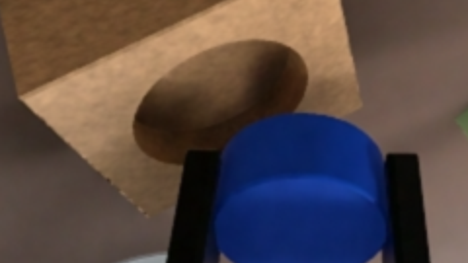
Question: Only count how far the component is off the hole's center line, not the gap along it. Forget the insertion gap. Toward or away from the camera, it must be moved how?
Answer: Toward the camera
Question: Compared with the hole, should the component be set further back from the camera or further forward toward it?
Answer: Further forward
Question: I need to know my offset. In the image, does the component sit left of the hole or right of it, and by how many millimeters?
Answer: Right of it, 8.5 mm
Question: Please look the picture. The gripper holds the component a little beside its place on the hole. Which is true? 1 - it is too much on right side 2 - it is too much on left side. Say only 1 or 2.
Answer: 1
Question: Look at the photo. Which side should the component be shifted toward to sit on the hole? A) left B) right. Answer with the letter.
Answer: A
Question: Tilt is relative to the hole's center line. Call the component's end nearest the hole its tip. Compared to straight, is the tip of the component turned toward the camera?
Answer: No
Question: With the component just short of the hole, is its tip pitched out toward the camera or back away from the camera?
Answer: Back away from the camera
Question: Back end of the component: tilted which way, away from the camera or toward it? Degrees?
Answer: Toward the camera, 16°
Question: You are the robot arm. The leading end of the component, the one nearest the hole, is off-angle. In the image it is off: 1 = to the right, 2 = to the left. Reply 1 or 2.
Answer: 1
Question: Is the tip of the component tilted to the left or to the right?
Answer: The tip is tilted to the right.
